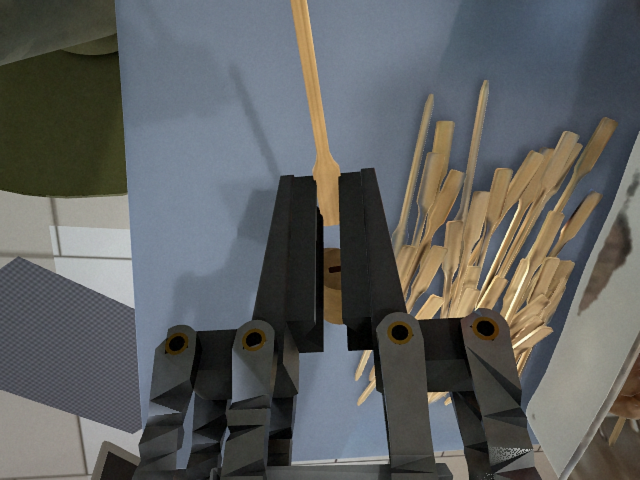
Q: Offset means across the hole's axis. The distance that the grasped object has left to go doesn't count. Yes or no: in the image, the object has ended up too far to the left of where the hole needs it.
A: Yes
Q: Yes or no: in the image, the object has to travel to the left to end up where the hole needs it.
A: No
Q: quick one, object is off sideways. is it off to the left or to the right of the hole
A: to the left
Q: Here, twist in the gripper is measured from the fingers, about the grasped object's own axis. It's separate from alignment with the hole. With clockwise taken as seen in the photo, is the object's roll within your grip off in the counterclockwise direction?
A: Yes
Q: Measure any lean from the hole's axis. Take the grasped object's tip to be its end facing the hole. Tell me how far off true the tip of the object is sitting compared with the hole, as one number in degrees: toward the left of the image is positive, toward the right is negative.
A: -6°
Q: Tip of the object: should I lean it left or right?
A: Left.
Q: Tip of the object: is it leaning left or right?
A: Right.
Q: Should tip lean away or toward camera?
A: toward
